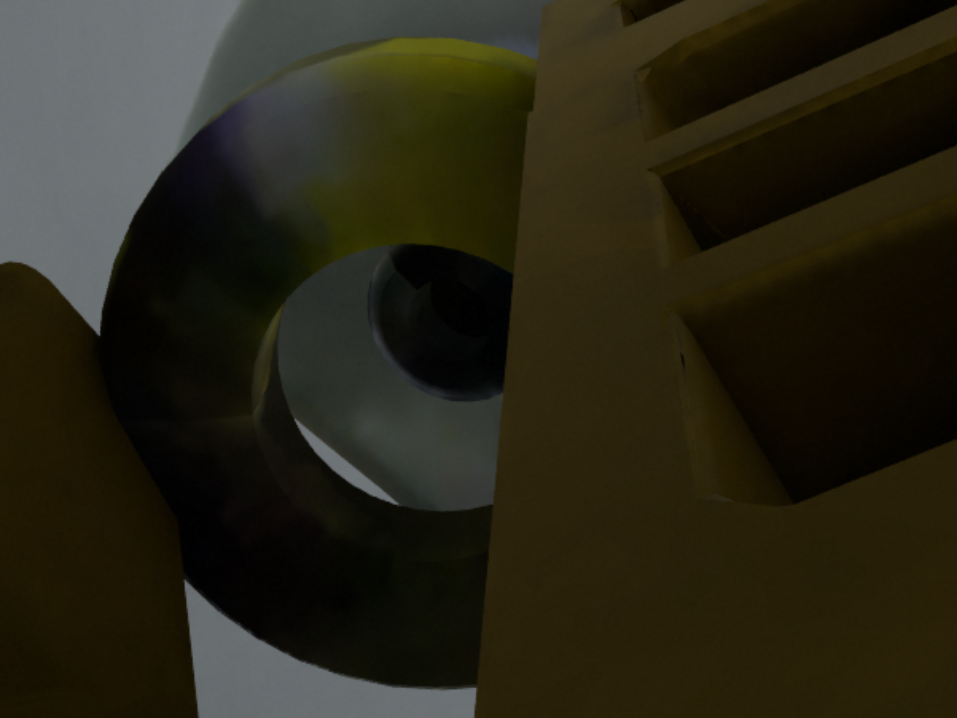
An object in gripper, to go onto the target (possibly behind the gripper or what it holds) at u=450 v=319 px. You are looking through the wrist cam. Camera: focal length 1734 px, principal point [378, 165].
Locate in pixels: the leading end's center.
[426, 362]

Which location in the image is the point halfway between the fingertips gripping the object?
[337, 221]

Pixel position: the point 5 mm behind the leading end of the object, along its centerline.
[415, 403]

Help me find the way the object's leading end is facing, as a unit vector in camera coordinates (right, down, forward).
[0.14, -0.32, 0.94]

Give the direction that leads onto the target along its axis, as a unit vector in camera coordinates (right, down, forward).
[0.23, -0.17, 0.96]

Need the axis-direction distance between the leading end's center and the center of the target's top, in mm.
15 mm

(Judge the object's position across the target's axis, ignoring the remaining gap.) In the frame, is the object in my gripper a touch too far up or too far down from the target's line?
up

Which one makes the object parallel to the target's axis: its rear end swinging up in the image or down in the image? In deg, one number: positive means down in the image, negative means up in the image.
-8.9

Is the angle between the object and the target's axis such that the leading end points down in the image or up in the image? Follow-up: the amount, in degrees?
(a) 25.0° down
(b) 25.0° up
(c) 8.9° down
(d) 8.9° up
d

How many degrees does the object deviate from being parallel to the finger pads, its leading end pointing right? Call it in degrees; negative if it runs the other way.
0.3

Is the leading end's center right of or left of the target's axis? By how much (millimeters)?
Right, 2 mm

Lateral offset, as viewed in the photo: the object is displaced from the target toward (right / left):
Right

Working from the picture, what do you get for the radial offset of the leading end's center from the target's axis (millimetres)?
2 mm
